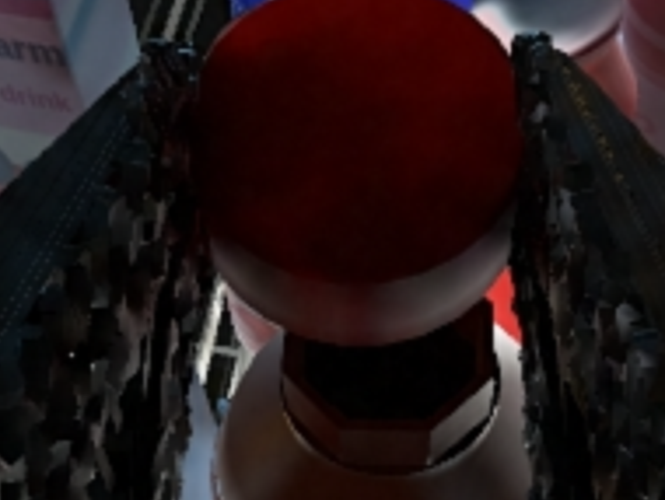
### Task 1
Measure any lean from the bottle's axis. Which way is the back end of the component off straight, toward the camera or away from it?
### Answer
Toward the camera, by 12°.
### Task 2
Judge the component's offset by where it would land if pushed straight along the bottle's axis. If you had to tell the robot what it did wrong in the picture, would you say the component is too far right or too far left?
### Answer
I'd say it's too far left.
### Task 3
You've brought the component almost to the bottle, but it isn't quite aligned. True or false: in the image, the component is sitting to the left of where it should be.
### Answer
True
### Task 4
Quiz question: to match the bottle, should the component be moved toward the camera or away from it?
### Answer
Toward it
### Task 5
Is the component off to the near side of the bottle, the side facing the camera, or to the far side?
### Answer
far
